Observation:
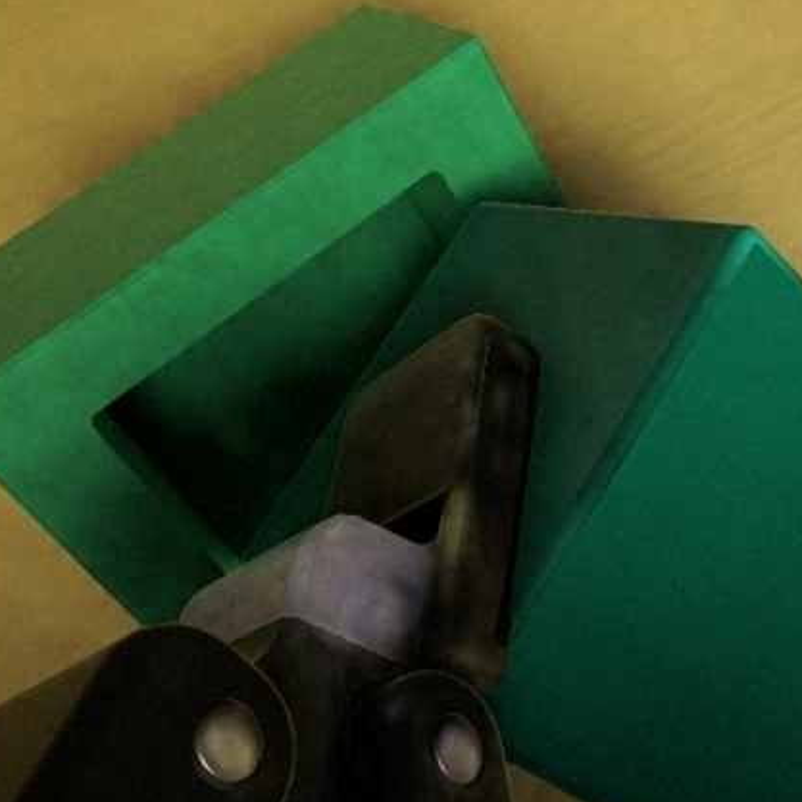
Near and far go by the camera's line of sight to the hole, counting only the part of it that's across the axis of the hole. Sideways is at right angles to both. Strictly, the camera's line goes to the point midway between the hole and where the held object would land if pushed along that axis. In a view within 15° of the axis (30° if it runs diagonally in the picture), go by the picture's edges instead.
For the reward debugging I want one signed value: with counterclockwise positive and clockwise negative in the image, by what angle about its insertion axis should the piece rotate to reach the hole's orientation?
-16°

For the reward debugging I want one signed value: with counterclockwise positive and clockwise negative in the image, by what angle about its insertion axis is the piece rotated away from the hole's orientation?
16°

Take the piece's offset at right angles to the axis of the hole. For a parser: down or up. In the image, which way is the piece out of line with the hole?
up

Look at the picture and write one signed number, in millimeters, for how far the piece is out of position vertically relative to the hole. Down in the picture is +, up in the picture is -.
-7.6 mm

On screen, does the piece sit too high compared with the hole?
Yes

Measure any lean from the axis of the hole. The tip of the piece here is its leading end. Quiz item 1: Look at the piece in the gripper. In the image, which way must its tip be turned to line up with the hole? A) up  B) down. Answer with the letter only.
A

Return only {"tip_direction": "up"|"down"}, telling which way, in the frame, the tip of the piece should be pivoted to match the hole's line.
{"tip_direction": "up"}

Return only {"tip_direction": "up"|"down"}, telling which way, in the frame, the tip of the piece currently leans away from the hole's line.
{"tip_direction": "down"}

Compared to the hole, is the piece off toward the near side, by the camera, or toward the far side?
Toward the far side, 6.9 mm.
